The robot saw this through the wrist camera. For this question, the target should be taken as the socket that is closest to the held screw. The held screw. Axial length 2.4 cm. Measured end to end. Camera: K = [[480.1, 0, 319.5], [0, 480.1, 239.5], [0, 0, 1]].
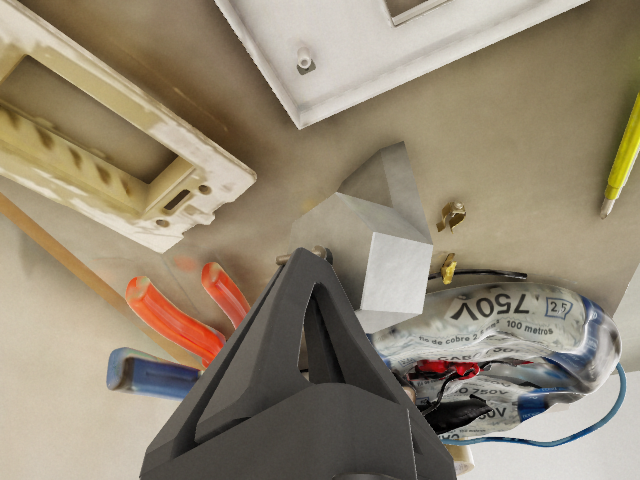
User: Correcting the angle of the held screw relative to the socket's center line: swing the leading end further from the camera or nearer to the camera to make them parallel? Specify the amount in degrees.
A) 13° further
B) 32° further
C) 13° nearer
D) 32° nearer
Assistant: C
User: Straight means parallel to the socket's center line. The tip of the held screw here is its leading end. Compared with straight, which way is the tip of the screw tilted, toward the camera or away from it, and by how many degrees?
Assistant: Away from the camera, 13°
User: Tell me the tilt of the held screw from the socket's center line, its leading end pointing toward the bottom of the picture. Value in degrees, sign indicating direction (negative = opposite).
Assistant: -12
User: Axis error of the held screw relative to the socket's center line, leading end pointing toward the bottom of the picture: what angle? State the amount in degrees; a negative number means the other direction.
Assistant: -12
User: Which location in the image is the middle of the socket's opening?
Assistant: (323, 261)
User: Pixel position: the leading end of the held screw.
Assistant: (321, 253)
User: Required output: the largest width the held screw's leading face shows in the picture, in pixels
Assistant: 17
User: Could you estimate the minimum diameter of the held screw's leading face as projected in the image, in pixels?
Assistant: 13
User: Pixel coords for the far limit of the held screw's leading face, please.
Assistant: (314, 252)
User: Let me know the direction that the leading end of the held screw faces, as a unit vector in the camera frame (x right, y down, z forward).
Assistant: [0.60, -0.08, 0.79]
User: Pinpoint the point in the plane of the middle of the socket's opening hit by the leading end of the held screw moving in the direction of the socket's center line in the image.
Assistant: (323, 253)
